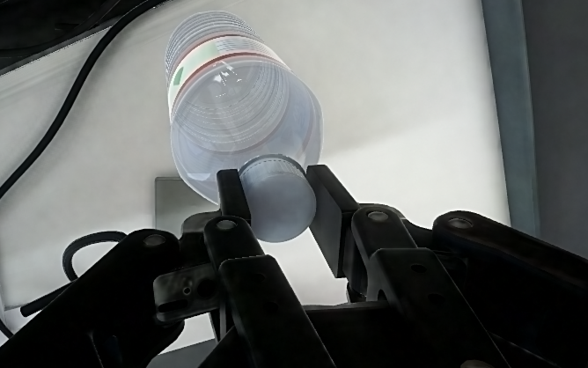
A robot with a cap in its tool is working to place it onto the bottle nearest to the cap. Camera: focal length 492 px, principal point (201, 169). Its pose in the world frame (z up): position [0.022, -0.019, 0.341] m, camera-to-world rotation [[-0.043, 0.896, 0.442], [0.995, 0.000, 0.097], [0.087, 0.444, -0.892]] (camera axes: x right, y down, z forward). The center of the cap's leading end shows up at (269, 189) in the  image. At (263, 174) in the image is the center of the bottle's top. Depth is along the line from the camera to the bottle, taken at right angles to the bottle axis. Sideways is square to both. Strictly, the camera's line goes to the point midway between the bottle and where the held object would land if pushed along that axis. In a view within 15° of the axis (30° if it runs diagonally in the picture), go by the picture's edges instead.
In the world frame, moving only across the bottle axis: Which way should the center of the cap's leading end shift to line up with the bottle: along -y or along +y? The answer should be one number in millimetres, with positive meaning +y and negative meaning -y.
-0.6

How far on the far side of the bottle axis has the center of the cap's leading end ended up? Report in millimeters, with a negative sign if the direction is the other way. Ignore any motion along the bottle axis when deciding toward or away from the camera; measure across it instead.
+1.7

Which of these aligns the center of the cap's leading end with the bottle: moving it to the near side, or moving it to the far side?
Near side

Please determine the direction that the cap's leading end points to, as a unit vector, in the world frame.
[0.09, 0.05, -0.99]

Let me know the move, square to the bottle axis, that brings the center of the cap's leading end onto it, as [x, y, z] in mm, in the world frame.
[-1.6, -0.6, 0.0]

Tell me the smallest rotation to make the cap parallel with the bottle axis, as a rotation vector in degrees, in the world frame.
[-3, 5, 0]

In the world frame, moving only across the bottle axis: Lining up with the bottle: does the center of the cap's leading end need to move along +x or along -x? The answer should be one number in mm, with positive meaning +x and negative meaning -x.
-1.6

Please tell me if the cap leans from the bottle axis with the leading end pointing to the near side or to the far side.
Far side

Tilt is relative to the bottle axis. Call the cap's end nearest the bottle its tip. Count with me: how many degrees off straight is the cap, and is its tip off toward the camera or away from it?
6 degrees, away from the camera.
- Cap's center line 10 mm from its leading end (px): (274, 201)
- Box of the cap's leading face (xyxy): [230, 152, 308, 224]
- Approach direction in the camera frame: [-0.09, -0.44, 0.89]
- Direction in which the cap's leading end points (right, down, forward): [-0.04, -0.36, 0.93]
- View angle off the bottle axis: 30 degrees

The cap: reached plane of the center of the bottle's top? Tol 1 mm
No
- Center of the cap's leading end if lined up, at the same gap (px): (268, 185)
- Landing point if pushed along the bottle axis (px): (264, 178)
